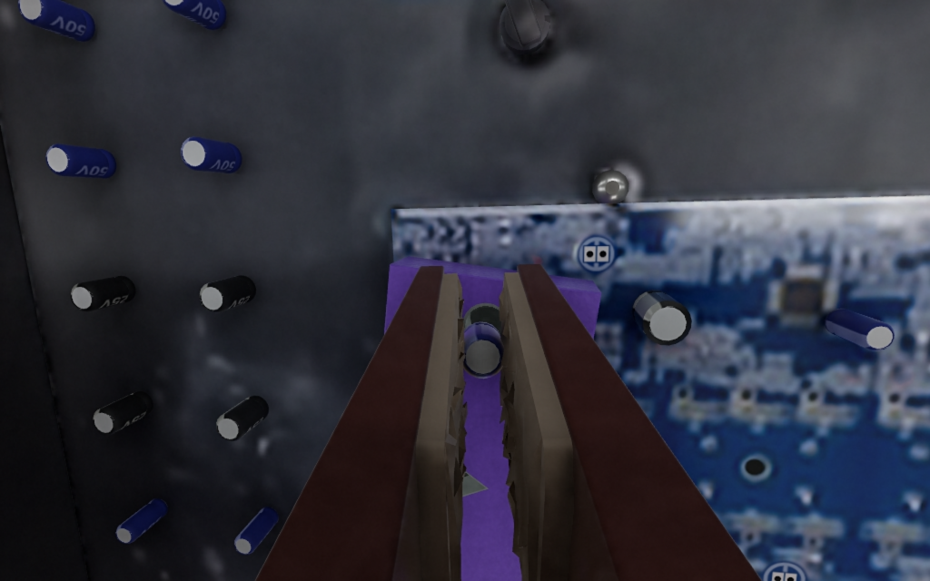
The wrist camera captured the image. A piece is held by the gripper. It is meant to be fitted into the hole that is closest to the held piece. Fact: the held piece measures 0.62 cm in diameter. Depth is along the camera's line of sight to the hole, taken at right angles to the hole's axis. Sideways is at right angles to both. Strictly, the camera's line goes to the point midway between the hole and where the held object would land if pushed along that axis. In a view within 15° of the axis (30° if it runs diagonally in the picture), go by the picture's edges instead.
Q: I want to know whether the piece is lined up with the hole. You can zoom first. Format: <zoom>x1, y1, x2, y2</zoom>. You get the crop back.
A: <zoom>440, 280, 550, 390</zoom>
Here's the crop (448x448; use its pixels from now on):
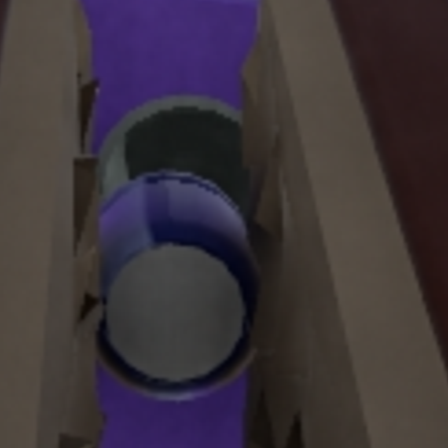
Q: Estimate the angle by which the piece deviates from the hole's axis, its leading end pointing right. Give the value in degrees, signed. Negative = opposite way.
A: -5
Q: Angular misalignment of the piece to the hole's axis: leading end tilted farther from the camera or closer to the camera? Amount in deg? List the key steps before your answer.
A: Leading end at (168, 248)
10 mm back along its center line: (174, 307)
If it were straight, that would be at (134, 332)
The difference has a component of 37.8 px closer to the camera
At about 27.95 px/mm, that's 37.8 / 27.95 = 1.4 mm
Its rear end leans asin(1.4 / 10) = 8° that way, so its leading end points farther from the camera
Answer: farther, 8°
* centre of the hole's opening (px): (188, 190)
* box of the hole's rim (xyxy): [103, 107, 274, 272]
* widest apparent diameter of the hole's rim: 173 px
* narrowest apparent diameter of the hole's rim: 164 px
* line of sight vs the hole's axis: 16°
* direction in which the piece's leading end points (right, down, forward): [0.01, -0.09, 1.00]
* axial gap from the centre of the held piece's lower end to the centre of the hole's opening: 8.7 mm
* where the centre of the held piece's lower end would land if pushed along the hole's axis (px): (191, 191)
